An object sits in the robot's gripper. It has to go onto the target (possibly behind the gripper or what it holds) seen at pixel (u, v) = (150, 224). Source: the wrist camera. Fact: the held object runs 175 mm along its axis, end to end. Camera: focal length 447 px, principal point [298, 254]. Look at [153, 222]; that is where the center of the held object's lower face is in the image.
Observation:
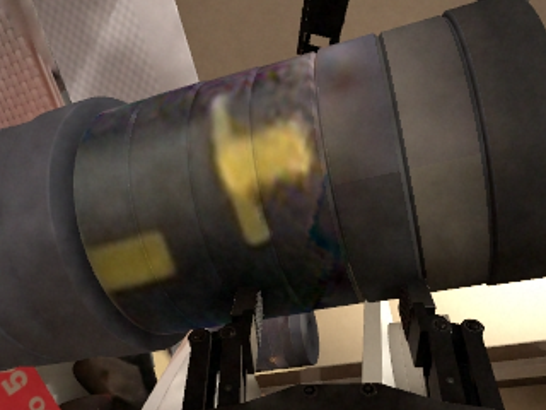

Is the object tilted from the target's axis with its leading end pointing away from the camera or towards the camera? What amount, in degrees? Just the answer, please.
Towards, 1 deg
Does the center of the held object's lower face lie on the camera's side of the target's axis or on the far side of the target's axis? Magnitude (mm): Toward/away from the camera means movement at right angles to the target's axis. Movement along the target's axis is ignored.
Far side, 0.5 mm
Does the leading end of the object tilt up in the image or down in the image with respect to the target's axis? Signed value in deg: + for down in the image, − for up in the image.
0
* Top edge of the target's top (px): [116, 97]
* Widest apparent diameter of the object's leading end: 232 px
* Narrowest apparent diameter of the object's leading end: 124 px
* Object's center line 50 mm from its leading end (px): [244, 202]
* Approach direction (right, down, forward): [-0.95, 0.18, 0.25]
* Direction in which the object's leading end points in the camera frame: [-0.96, 0.18, 0.23]
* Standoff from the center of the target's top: 1.8 mm
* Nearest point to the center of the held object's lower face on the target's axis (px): [153, 223]
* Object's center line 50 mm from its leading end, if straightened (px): [243, 202]
